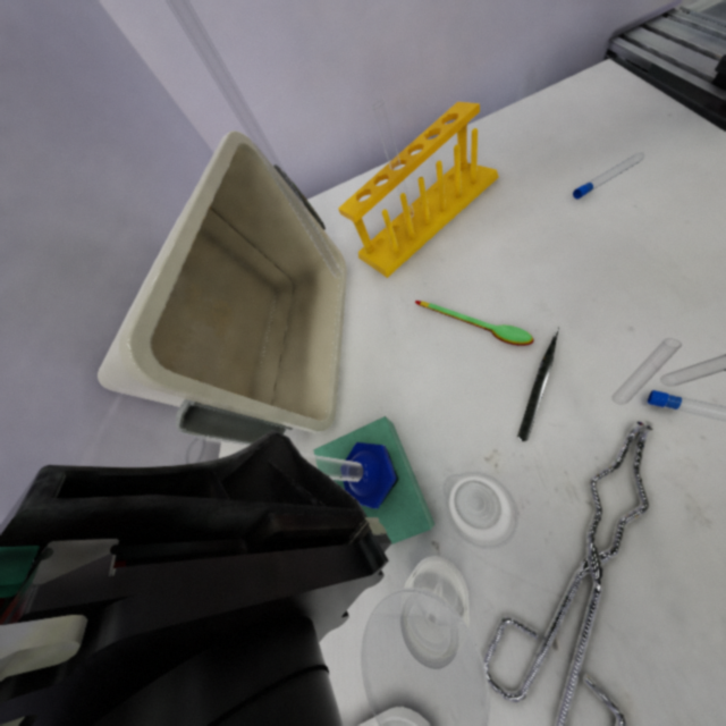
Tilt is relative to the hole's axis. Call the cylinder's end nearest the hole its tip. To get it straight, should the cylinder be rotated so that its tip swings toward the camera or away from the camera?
Away from the camera
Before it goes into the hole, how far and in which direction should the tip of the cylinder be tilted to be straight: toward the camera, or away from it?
15.3° away from the camera
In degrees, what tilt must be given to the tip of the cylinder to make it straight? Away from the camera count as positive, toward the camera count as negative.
+15.3°
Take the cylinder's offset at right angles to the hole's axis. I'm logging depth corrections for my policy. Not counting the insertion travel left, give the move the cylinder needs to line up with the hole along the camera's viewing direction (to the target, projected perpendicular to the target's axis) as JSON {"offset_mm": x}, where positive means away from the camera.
{"offset_mm": 6.3}
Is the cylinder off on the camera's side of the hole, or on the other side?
the camera's side
